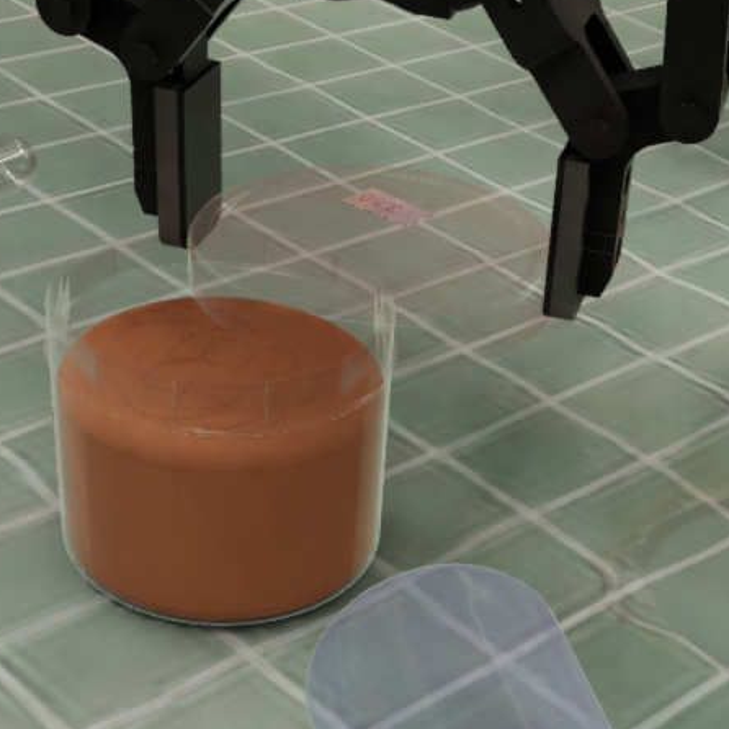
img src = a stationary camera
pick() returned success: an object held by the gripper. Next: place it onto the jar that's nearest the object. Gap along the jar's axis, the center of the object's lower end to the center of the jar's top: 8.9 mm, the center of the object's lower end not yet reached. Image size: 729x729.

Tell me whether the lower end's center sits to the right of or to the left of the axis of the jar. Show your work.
Lower end at [374, 280], jar at [224, 300]
Gap along the axis ≈ 8.9 mm
Pushed straight on, it lands at [372, 315]
Its miss has a component of 148.8 px to the right
Scale that way ≈ 4.41 px/mm
Offset = 148.8 / 4.41 = 33.7 mm
=> right
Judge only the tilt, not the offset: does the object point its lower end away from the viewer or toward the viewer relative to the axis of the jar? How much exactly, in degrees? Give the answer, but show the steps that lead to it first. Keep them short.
If it were straight, the object would be seen about 63° from end-on
It's seen about 64° from end-on
Its top leans 64 - 63 = 1° away from the viewer, so its lower end points toward the viewer
=> toward, 1°
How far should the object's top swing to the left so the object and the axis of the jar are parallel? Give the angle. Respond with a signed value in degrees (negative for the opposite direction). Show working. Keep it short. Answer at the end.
Lower end at [374, 280]
10 mm back along its center line: [376, 240]
If it were straight, that would be at [377, 240]
The difference has a component of 0.7 px to the left
At about 4.5 px/mm, that's 0.7 / 4.5 = 0.2 mm
Its top leans asin(0.2 / 10) = 1° that way, so its lower end points to the right
=> -1
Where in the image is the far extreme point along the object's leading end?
[370, 205]
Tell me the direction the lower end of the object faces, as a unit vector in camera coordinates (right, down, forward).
[-0.10, 0.79, 0.60]
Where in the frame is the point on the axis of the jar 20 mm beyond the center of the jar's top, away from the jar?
[224, 219]
